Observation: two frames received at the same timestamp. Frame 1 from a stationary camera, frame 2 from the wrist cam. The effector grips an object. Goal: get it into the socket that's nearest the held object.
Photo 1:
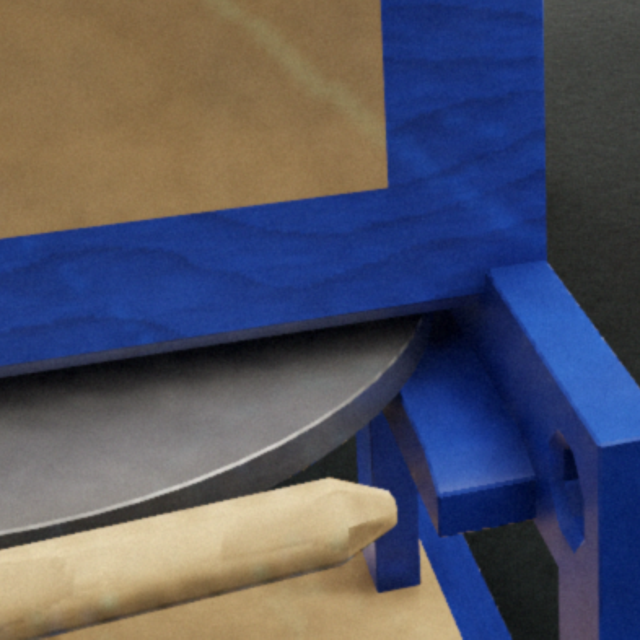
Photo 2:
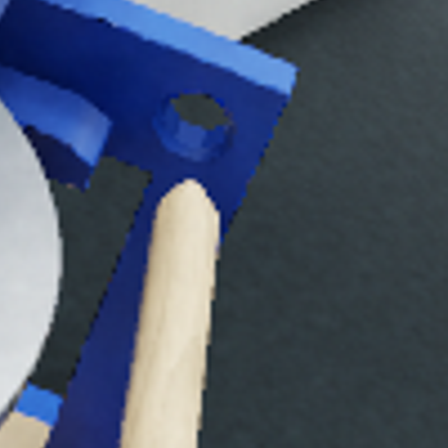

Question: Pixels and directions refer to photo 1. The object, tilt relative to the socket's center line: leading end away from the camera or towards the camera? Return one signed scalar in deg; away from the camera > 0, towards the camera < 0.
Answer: 8

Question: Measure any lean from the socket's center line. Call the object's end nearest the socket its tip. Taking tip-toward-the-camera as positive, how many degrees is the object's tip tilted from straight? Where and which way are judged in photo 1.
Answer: -8 degrees

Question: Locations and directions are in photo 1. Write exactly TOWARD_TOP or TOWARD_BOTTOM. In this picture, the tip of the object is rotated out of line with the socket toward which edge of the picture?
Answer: TOWARD_TOP
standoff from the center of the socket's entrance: 19 mm
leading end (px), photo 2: (190, 190)

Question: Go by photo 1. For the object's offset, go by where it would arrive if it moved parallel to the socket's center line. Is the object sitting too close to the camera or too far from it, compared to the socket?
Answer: Too close
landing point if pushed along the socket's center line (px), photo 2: (218, 113)
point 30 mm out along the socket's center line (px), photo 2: (146, 252)
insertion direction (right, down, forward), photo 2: [0.28, -0.76, 0.59]
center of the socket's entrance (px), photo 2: (195, 125)
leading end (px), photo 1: (392, 508)
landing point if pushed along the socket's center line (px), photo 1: (573, 473)
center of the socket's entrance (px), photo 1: (566, 490)
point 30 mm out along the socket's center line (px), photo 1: (280, 547)

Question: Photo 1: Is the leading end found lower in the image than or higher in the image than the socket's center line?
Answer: higher

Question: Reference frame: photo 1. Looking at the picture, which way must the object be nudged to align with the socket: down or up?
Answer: Down
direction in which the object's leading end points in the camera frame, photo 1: [0.89, -0.10, 0.44]
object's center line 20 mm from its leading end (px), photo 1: (194, 554)
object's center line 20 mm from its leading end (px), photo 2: (178, 286)

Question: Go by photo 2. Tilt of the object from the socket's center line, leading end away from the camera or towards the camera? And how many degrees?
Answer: 3° away
